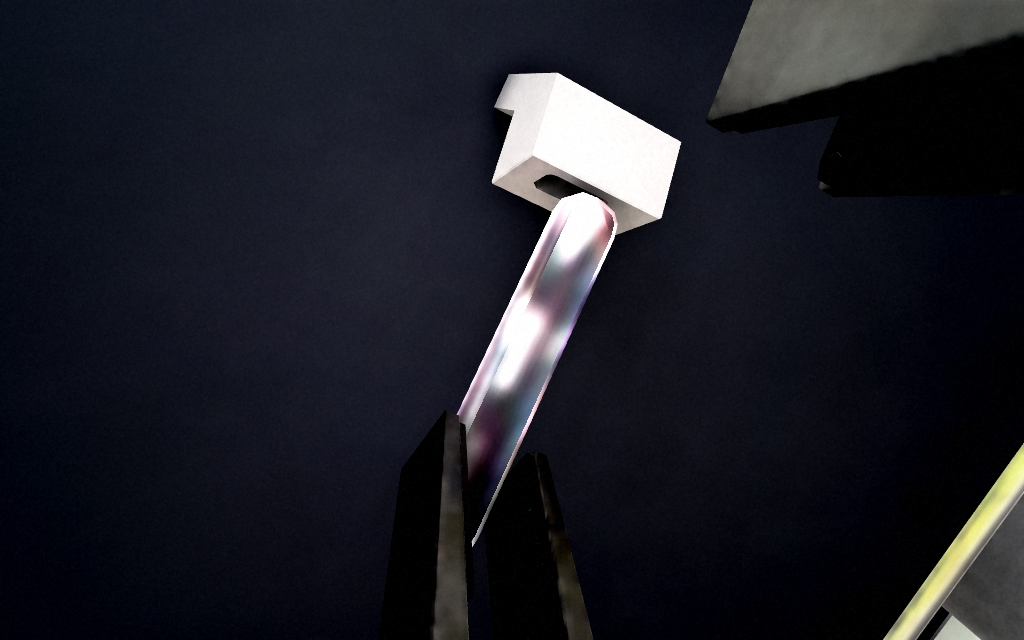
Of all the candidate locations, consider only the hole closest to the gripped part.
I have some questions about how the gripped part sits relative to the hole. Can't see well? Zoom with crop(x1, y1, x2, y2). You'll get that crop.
crop(350, 90, 730, 470)
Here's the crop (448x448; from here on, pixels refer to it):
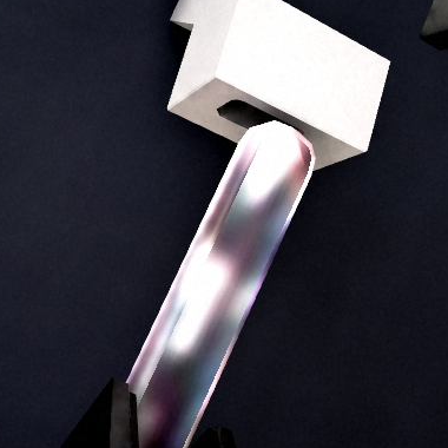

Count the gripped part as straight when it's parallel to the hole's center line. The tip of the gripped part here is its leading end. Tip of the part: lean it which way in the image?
Left

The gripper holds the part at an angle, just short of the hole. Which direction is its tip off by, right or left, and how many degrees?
Right, 9 degrees

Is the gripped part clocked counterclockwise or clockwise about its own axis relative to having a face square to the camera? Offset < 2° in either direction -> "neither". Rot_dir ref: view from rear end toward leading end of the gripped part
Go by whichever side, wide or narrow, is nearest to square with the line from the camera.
clockwise

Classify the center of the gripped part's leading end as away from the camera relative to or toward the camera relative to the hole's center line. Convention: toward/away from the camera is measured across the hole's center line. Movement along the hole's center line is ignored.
toward

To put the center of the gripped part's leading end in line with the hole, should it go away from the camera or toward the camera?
away

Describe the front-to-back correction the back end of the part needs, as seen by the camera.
Leaning toward the camera

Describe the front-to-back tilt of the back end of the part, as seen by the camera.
Leaning away from the camera

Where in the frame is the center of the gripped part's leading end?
(288, 130)

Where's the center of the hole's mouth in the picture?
(259, 122)

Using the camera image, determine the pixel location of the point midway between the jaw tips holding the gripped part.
(146, 442)

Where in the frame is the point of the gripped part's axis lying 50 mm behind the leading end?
(201, 318)

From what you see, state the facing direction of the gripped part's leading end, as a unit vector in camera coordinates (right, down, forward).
[0.42, -0.90, 0.14]

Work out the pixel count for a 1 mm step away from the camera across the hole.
1.7

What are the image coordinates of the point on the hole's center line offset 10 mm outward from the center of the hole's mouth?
(249, 158)

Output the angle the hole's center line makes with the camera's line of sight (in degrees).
66°

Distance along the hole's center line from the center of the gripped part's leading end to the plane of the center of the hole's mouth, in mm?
3.1 mm

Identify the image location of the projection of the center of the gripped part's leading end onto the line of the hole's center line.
(256, 133)

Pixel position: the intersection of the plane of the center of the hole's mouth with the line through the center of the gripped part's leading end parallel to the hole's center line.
(291, 118)

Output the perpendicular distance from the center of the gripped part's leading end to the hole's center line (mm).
10.3 mm
